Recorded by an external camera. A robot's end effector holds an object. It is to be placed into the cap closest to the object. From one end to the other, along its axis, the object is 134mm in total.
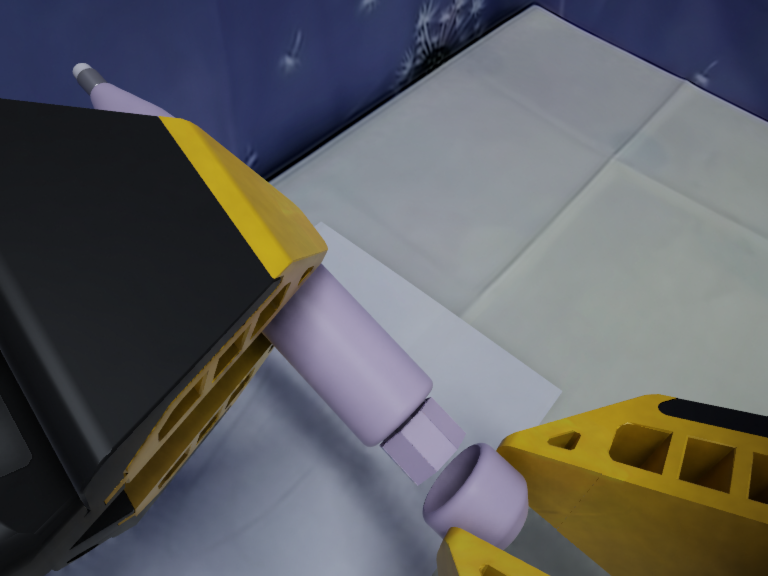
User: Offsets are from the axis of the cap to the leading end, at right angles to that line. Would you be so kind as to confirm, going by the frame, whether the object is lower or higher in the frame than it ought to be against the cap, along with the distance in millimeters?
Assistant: Higher, 1.2 mm
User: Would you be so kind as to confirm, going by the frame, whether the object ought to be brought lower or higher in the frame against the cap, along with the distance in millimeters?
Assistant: Lower, 1.2 mm
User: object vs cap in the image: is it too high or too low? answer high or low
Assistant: high
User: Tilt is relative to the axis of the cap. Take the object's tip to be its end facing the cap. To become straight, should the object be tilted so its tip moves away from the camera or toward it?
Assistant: It should be tilted so its tip moves away from the camera.
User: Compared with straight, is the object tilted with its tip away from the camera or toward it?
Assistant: It's tilted with its tip toward the camera.
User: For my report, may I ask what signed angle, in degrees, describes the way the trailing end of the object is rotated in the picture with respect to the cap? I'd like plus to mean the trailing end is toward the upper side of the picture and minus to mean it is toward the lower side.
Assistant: +4°
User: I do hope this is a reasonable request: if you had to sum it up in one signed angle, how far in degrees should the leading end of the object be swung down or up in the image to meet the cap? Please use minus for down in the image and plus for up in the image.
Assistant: +4°
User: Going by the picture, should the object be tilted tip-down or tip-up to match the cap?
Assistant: tip-up
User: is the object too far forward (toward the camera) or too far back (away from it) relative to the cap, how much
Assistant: too far back, 4.0 mm
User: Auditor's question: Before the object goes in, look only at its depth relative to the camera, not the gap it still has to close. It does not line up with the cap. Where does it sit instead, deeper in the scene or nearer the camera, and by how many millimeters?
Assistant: Deeper in the scene, 4.0 mm
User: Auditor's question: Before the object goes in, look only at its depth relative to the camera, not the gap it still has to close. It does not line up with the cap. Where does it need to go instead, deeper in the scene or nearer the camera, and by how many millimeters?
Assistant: Nearer the camera, 4.0 mm
